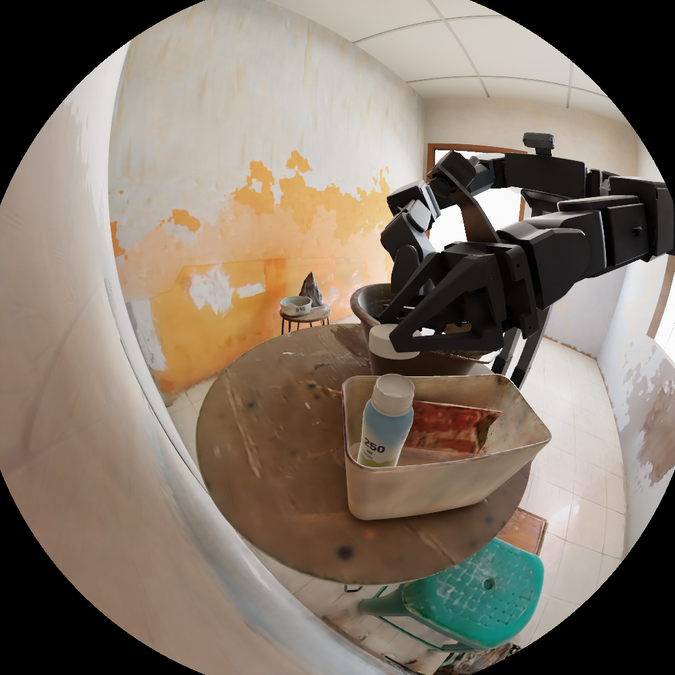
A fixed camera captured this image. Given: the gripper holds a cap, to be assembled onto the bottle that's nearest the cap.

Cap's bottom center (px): [394, 348]
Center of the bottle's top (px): [395, 384]
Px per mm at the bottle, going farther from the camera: 0.7
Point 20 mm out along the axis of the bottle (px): [399, 366]
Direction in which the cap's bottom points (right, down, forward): [-0.01, 0.93, 0.36]
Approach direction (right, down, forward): [-0.03, 0.88, 0.48]
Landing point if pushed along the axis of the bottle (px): [388, 385]
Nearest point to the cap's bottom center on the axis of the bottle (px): [402, 348]
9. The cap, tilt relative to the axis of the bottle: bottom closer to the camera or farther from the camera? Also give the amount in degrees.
7° closer
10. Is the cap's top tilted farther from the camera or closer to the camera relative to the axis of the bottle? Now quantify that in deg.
7° farther
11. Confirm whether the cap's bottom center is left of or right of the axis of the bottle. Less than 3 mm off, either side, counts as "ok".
Left
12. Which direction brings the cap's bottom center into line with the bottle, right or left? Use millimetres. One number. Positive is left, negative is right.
-6.3
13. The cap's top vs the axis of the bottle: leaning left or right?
Left
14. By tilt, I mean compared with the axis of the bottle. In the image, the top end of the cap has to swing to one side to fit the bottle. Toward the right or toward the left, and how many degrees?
Toward the right, 4°
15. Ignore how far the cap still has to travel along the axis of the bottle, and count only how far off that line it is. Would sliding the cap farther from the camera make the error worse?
No
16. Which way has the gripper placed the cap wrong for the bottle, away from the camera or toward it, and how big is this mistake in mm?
Toward the camera, 2.2 mm.
